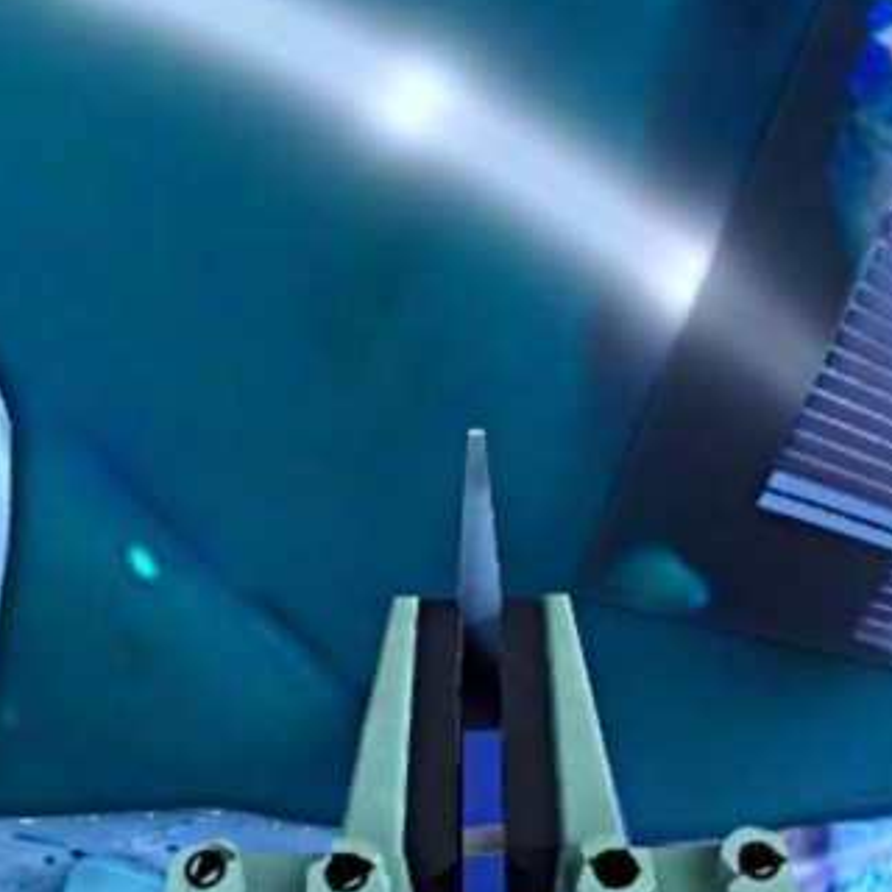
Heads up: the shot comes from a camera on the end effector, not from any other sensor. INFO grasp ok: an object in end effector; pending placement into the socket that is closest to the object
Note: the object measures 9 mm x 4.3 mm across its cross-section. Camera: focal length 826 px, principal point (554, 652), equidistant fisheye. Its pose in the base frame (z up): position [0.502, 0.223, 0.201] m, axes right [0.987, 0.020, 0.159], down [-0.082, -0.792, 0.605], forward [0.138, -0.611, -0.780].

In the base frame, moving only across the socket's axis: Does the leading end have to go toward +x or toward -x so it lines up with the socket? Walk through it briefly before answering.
Move to the right ≈ -1.7 mm, along [1.00, 0.00, 0.05]
Move further from the camera ≈ -1.7 mm, along [0.05, 0.00, -1.00]
x: -1.7 × 1.0 + -1.7 × 0.05 = -1.8 mm
So: -x
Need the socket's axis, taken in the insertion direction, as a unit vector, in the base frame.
[0.00, -1.00, 0.00]
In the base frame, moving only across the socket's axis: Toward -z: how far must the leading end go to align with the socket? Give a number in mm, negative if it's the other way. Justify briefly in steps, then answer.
Move to the right ≈ -1.7 mm, along [1.00, 0.00, 0.05]
Move further from the camera ≈ -1.7 mm, along [0.05, 0.00, -1.00]
z: -1.7 × 0.05 + -1.7 × -1.0 = 1.6 mm
So: -1.6
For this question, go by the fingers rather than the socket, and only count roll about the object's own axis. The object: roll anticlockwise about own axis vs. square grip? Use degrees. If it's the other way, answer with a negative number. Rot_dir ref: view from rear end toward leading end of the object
1
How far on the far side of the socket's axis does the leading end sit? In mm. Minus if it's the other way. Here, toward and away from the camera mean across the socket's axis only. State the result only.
1.7
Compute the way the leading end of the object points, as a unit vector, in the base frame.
[-0.01, -1.00, 0.00]
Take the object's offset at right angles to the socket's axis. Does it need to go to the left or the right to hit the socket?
left
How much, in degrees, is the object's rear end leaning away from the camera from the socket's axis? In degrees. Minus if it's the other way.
0
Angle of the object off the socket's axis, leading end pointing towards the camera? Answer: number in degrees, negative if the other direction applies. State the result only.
0
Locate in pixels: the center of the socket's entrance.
(481, 840)
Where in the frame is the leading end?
(483, 724)
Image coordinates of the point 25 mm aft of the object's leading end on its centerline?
(480, 622)
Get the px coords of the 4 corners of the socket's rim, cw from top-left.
(453, 831), (506, 825), (510, 850), (456, 856)
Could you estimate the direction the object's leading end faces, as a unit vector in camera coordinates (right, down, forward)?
[-0.03, 0.79, 0.61]
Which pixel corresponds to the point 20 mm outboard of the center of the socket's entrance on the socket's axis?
(477, 780)
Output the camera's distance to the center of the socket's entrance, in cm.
18.8 cm
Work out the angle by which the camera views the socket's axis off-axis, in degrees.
39°
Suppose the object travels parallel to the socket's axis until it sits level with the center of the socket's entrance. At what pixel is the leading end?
(489, 834)
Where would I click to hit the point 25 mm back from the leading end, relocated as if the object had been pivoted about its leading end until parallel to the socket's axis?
(478, 622)
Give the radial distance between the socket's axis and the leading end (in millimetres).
2.4 mm
